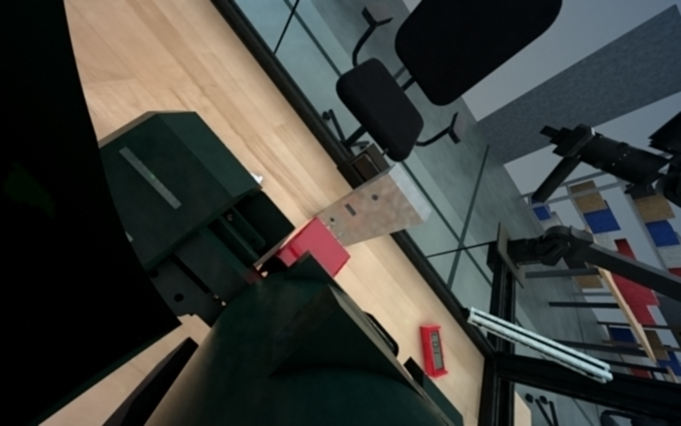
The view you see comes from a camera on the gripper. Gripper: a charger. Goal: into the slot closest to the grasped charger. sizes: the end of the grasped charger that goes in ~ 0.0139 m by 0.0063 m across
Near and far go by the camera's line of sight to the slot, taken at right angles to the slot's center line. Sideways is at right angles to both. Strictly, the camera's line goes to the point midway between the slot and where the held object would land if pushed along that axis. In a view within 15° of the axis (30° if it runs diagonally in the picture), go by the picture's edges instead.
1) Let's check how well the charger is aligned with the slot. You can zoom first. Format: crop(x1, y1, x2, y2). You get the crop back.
crop(280, 180, 380, 280)
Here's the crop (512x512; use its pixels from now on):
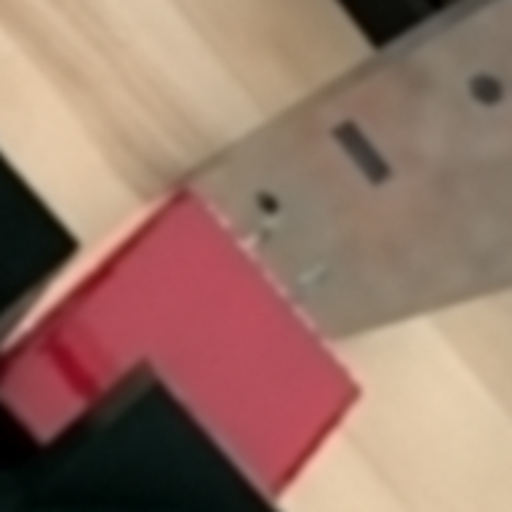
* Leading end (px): [299, 243]
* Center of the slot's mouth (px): [362, 153]
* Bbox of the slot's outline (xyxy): [328, 118, 396, 187]
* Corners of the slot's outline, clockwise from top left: [328, 130], [350, 118], [396, 176], [374, 187]
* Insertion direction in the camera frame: [0.53, -0.57, 0.63]
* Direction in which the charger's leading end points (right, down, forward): [0.59, -0.60, 0.54]
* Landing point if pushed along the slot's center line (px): [365, 168]
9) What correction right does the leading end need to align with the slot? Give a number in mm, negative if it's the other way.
-2.5
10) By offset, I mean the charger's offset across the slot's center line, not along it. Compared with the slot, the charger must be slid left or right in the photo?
Left
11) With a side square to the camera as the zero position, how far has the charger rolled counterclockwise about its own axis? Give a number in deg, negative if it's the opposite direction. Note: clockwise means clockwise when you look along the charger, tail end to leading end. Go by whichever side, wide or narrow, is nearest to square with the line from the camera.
-14
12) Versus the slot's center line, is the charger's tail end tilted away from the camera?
Yes
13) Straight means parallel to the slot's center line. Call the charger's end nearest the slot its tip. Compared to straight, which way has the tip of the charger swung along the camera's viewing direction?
Toward the camera
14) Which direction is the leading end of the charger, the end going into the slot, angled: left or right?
right
